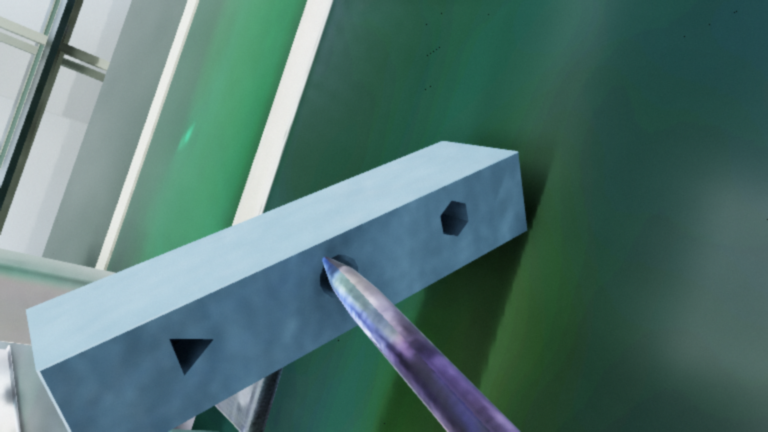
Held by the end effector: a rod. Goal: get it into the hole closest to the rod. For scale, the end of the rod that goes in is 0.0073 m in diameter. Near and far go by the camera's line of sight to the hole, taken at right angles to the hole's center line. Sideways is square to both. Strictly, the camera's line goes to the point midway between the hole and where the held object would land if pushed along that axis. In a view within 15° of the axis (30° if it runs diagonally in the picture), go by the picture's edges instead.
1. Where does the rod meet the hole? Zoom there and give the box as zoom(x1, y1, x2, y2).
zoom(250, 170, 400, 320)
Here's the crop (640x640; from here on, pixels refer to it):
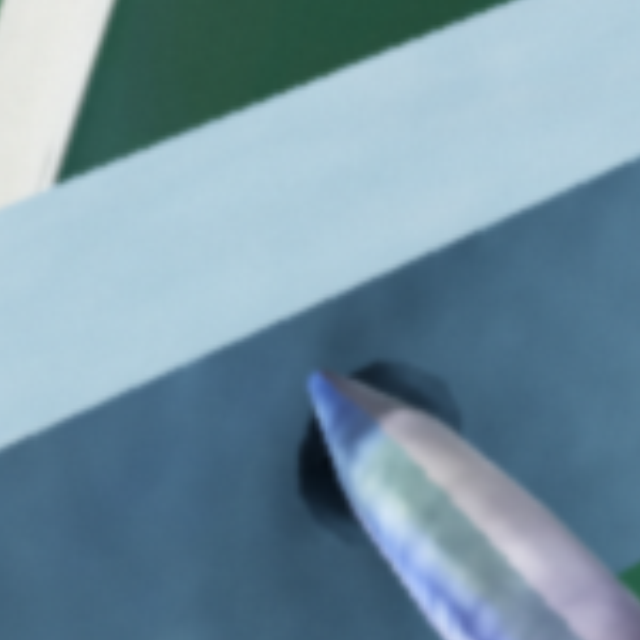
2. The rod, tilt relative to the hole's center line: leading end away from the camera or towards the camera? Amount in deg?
away, 2°
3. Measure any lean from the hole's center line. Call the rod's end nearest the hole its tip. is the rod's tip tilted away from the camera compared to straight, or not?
yes
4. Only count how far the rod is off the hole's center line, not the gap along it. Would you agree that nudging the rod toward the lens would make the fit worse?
Yes
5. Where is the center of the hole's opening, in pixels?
(382, 453)
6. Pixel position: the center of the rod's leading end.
(322, 382)
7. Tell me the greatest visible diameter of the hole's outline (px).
192 px
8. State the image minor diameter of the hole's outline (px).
154 px
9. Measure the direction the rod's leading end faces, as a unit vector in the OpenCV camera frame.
[-0.45, -0.33, 0.83]
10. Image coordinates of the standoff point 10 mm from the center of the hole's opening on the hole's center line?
(464, 499)
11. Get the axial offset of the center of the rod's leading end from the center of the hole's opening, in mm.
2.4 mm
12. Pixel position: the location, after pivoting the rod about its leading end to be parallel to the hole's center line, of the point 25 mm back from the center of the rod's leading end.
(548, 504)
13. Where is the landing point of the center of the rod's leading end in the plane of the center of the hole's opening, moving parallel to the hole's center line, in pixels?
(304, 372)
